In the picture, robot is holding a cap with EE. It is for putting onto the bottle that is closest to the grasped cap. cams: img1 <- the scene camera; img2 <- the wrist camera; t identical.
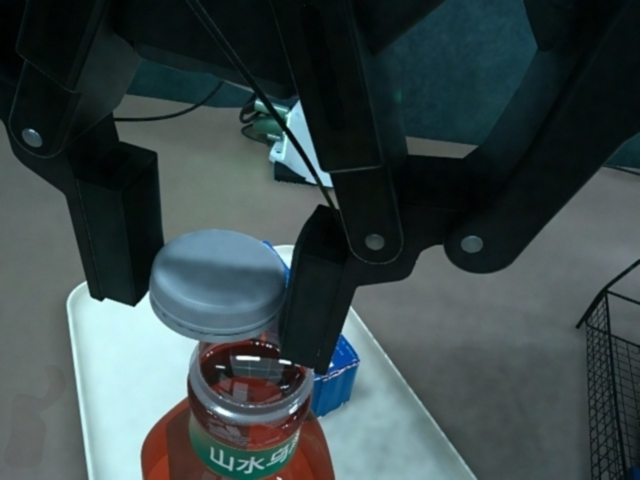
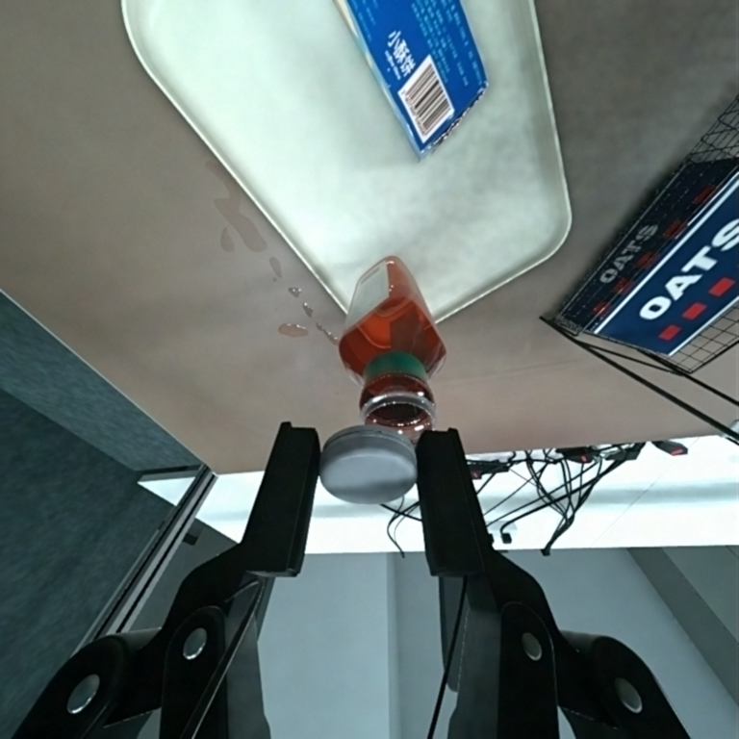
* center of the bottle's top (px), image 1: (257, 336)
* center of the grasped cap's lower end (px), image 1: (218, 294)
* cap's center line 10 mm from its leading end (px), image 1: (221, 269)
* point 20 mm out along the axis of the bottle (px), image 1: (263, 290)
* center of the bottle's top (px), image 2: (399, 444)
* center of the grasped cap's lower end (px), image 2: (368, 456)
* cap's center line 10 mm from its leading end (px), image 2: (368, 478)
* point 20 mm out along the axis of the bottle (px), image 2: (402, 486)
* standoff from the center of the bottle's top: 9.6 mm
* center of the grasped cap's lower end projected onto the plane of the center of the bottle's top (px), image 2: (369, 437)
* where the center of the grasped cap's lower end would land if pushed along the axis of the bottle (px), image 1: (217, 315)
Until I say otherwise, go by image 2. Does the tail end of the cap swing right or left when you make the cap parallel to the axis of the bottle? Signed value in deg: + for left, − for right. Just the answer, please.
+2.5
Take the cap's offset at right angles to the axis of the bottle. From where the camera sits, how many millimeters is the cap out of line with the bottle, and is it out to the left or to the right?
14.1 mm, to the left
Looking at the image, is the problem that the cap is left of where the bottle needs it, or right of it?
It's left of it.
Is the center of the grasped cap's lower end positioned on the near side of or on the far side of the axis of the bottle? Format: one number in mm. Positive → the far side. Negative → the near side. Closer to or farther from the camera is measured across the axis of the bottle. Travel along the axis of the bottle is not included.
-5.2
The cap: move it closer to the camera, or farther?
Farther
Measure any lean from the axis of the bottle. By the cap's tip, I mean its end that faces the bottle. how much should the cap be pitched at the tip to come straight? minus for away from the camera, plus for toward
+3.0°
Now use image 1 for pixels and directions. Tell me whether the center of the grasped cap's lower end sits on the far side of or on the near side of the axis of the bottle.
far side
